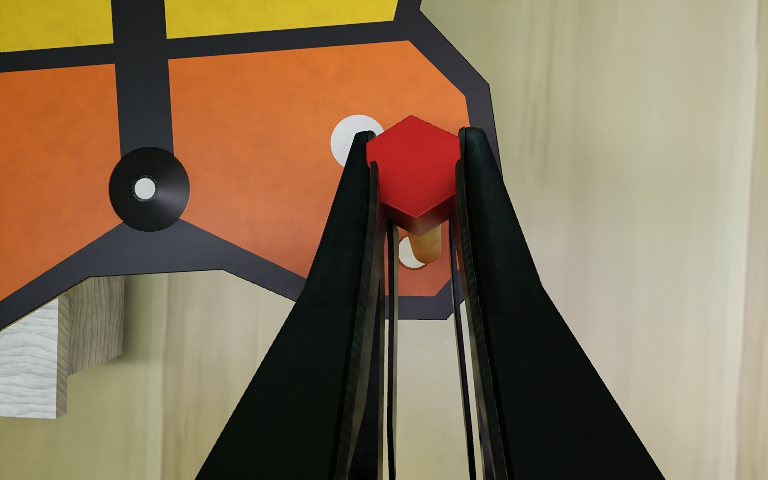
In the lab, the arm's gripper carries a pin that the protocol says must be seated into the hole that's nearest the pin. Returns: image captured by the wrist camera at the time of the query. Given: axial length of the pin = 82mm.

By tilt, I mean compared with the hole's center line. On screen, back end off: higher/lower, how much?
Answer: Higher, 11°
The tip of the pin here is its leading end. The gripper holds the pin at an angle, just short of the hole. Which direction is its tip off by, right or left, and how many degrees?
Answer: Right, 2 degrees
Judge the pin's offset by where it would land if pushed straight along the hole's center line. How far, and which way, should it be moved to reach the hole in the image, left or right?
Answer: 3.7 mm left
